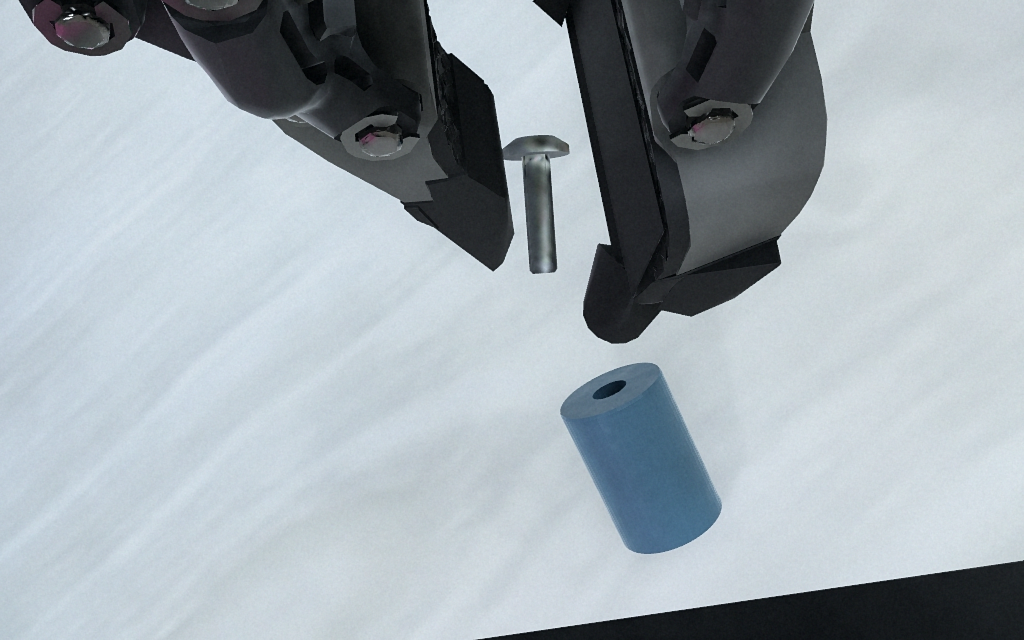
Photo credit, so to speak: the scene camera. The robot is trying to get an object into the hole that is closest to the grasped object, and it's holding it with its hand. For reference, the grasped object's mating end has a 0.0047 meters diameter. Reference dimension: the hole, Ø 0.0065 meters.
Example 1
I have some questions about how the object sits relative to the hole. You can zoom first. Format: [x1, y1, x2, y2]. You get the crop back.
[350, 40, 790, 480]
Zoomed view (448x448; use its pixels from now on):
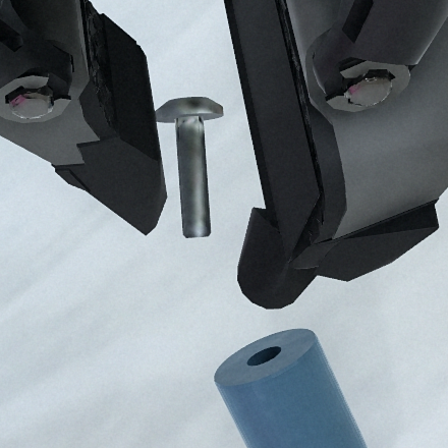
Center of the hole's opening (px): x=264, y=356
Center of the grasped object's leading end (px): x=197, y=237
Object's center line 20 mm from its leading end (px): x=188, y=117
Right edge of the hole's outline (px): x=281, y=348
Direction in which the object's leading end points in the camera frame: [0.07, 1.00, 0.06]
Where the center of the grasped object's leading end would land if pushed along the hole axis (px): x=255, y=358

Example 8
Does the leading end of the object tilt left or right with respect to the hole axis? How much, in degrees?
Left, 21°

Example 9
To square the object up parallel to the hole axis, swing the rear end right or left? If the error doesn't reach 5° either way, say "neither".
Left

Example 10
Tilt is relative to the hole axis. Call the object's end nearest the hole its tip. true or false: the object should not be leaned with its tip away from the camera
false

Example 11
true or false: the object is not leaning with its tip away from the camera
true

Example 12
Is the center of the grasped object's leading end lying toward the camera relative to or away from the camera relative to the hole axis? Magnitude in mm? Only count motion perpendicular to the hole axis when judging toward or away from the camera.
Away, 0.7 mm

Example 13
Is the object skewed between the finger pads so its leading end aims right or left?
Left
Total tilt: 24°
